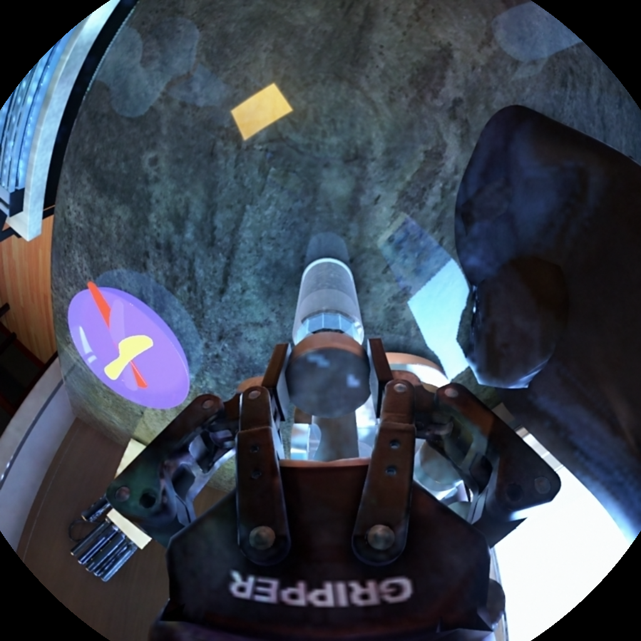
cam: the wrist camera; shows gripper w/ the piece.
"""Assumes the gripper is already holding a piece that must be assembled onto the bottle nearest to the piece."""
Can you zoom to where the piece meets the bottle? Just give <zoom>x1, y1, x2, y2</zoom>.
<zoom>270, 300, 410, 440</zoom>
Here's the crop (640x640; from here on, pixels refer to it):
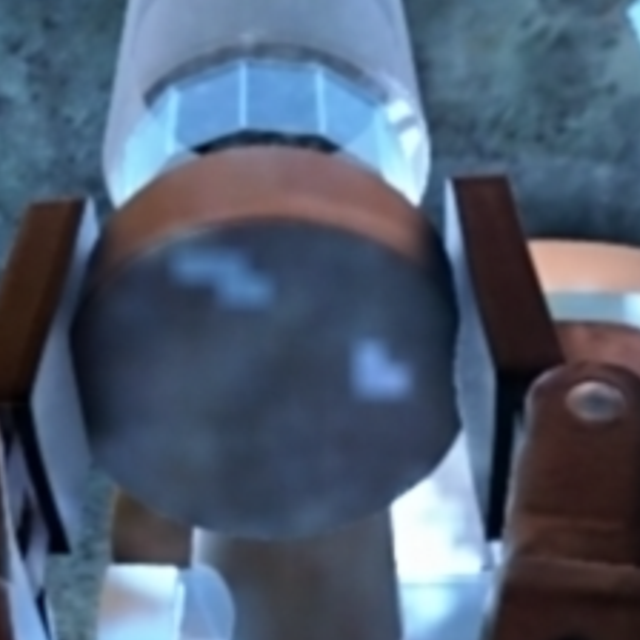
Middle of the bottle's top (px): (266, 241)
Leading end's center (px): (268, 312)
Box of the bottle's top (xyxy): [115, 118, 417, 345]
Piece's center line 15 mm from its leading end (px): (267, 394)
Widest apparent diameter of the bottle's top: 302 px
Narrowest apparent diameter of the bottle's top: 226 px
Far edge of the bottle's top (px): (267, 346)
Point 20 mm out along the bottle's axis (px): (267, 364)
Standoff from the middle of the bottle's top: 11.9 mm
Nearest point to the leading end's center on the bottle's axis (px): (267, 311)
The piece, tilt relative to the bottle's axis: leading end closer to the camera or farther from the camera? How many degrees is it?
Farther, 10°
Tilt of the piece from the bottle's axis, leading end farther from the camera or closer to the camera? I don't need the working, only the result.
Farther
